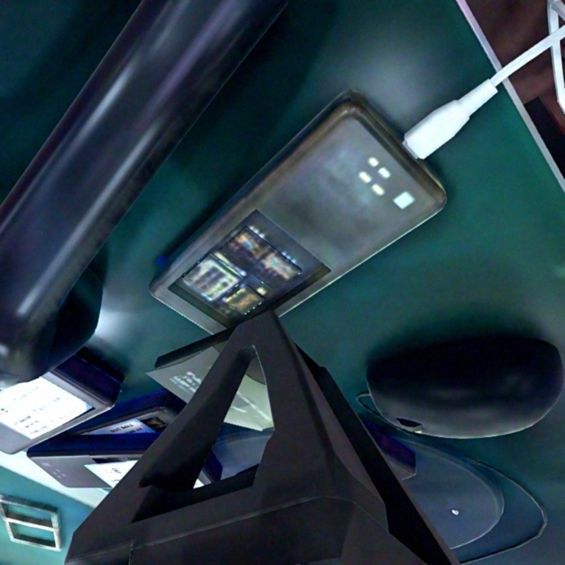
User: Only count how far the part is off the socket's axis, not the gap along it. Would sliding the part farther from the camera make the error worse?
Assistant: Yes
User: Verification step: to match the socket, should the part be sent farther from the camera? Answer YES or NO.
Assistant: NO
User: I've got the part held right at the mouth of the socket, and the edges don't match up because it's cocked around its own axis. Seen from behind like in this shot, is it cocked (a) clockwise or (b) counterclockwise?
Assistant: a
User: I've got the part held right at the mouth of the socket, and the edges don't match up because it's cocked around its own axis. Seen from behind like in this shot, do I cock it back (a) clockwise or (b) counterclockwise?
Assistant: b
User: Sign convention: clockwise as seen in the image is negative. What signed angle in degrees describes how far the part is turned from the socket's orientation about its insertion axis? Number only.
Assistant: -11
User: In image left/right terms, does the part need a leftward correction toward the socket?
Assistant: Yes
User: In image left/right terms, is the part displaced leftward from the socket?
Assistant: No
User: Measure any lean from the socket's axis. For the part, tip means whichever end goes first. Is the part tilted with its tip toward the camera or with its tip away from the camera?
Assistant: It's tilted 2° with its tip toward the camera.
